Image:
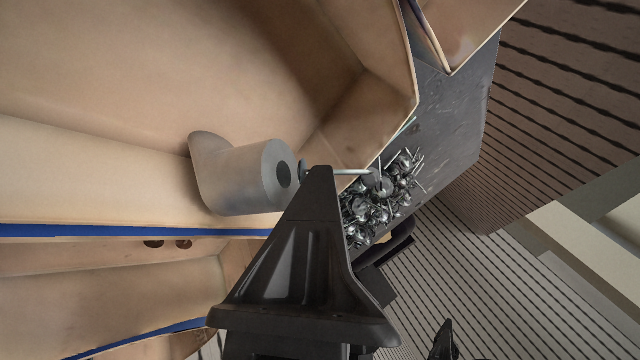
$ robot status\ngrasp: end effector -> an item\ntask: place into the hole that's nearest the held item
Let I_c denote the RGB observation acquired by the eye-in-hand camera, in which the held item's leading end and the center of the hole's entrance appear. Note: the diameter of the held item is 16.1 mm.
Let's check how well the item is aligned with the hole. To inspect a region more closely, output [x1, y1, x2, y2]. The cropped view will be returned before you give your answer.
[240, 90, 390, 240]
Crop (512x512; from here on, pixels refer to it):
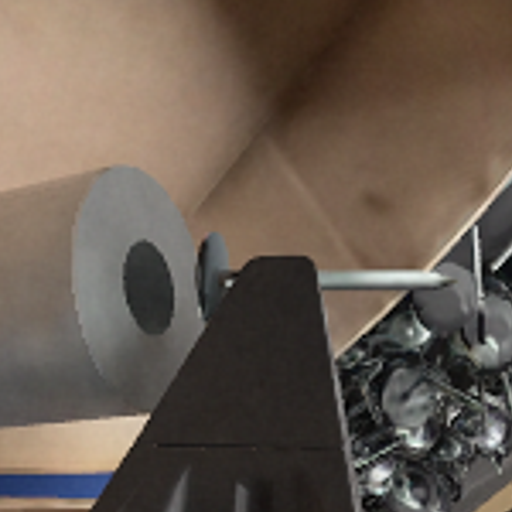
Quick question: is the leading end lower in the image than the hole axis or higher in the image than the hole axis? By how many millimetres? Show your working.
Leading end at (206, 280), hole at (150, 288)
Gap along the axis ≈ 12.5 mm
Pushed straight in, it lands at (140, 290)
Its miss has a component of 0.8 px down in the image
Scale that way ≈ 5.77 px/mm
Offset = 0.8 / 5.77 = 0.1 mm
=> Lower, 0.1 mm
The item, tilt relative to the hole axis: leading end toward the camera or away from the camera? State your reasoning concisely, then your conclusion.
If it were straight, the item would be seen about 65° from end-on
It's seen about 73° from end-on
Its back end leans 73 - 65 = 8° away from the camera, so its leading end points toward the camera
=> Toward
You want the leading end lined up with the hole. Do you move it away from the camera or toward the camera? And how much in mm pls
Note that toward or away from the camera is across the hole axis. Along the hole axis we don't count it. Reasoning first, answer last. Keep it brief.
Leading end at (206, 280), hole at (150, 288)
Gap along the axis ≈ 12.5 mm
Pushed straight in, it lands at (140, 290)
Its miss has a component of 10.5 px toward the camera
Scale that way ≈ 2.89 px/mm
Offset = 10.5 / 2.89 = 3.6 mm
=> Away, 3.6 mm
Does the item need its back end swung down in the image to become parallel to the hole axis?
No
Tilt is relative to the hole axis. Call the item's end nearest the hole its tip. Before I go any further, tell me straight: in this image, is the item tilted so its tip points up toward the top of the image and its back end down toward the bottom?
Yes
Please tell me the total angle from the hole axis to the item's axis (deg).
12°
